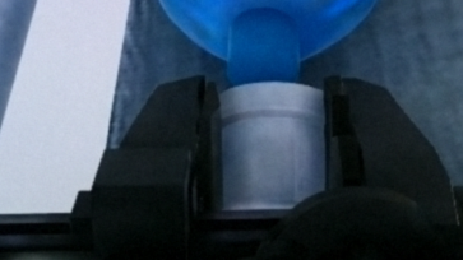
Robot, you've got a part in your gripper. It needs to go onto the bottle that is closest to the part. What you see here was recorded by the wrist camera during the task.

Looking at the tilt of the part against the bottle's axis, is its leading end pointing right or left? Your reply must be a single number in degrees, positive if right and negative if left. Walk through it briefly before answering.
Leading end at (273, 104)
20 mm back along its center line: (273, 198)
If it were straight, that would be at (272, 181)
The difference has a component of 1.3 px right
At about 5.12 px/mm, that's 1.3 / 5.12 = 0.3 mm
Its rear end leans asin(0.3 / 20) = 1° that way, so its leading end points left
Answer: -1
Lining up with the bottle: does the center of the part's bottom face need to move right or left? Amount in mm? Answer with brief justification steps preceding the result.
Leading end at (273, 104), bottle at (263, 72)
Gap along the axis ≈ 7.7 mm
Pushed straight on, it lands at (274, 77)
Its miss has a component of 11.4 px right
Scale that way ≈ 4.67 px/mm
Offset = 11.4 / 4.67 = 2.4 mm
Answer: 2.4 mm left
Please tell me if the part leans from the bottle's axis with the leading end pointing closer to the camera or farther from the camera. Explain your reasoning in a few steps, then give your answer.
Leading end at (273, 104)
20 mm back along its center line: (273, 198)
If it were straight, that would be at (272, 181)
The difference has a component of 22.3 px farther from the camera
At about 3.11 px/mm, that's 22.3 / 3.11 = 7.2 mm
Its rear end leans asin(7.2 / 20) = 21° that way, so its leading end points closer to the camera
Answer: closer
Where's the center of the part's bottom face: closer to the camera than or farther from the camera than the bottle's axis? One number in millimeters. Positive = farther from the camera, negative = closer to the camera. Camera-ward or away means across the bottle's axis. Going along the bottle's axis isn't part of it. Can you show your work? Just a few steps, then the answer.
Leading end at (273, 104), bottle at (263, 72)
Gap along the axis ≈ 7.7 mm
Pushed straight on, it lands at (274, 77)
Its miss has a component of 5.0 px farther from the camera
Scale that way ≈ 3.24 px/mm
Offset = 5.0 / 3.24 = 1.5 mm
Answer: 1.5
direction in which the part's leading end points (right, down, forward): [-0.01, -0.90, 0.44]
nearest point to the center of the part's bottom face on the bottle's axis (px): (262, 99)
